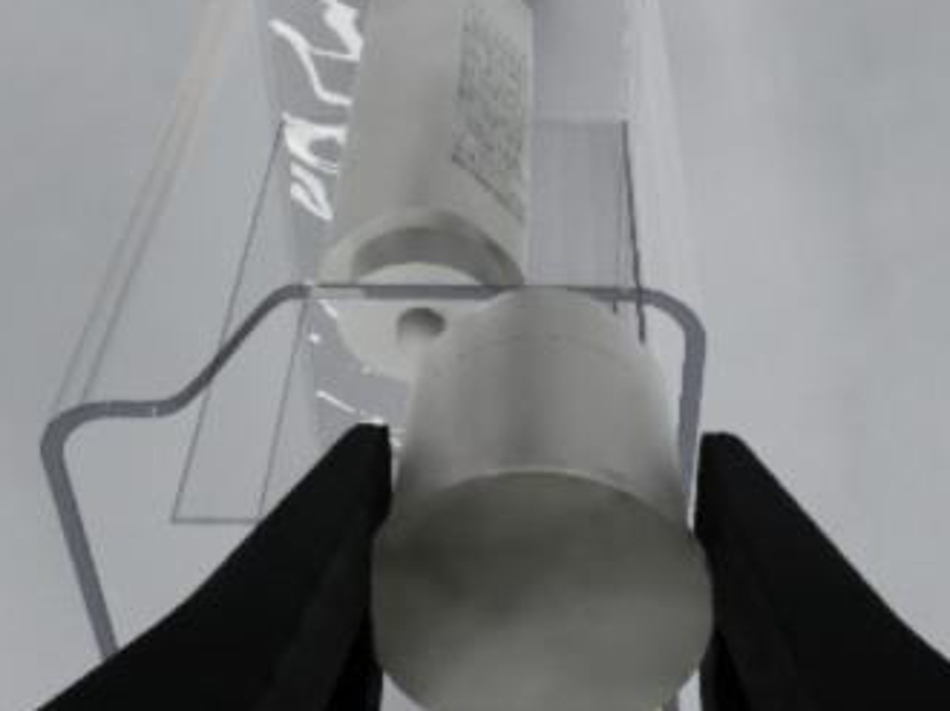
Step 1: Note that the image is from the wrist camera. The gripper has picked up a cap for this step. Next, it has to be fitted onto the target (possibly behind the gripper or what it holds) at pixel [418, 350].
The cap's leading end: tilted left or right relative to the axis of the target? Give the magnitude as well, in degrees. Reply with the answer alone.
1° right

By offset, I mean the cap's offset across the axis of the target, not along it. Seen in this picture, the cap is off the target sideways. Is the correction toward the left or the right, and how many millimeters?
Toward the left, 12.6 mm

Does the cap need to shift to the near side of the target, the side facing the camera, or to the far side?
far

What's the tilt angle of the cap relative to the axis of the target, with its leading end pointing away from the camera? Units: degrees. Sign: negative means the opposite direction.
12

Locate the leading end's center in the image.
(539, 398)

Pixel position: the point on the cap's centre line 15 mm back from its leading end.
(538, 510)

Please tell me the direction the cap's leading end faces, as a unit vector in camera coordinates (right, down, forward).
[0.04, -0.36, 0.93]

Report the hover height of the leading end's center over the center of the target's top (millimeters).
19.6

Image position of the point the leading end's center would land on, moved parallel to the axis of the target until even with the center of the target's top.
(540, 253)
